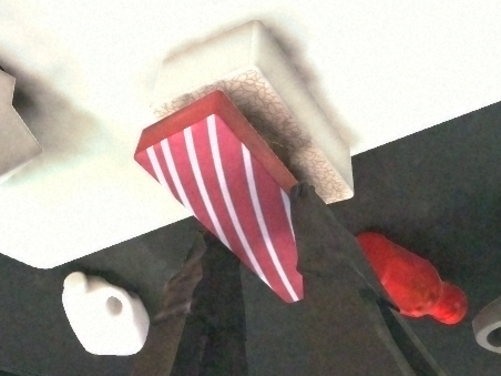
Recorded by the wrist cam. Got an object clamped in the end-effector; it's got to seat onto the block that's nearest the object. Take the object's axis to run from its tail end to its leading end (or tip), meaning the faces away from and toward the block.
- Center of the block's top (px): (261, 158)
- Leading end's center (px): (259, 196)
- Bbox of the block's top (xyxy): [143, 66, 357, 222]
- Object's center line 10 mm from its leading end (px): (258, 222)
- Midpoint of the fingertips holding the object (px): (265, 215)
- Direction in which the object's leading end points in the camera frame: [0.01, -0.61, 0.79]
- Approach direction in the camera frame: [0.04, -0.75, 0.66]
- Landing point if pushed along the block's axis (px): (261, 159)
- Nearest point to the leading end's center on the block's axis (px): (258, 196)

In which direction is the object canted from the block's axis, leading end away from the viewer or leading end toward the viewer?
Away

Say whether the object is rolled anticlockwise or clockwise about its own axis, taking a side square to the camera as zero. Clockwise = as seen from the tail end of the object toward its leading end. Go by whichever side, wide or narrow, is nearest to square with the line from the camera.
Anticlockwise

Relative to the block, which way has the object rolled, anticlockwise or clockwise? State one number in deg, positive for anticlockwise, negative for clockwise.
+3

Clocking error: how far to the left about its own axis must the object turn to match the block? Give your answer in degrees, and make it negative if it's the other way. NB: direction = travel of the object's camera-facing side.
-3
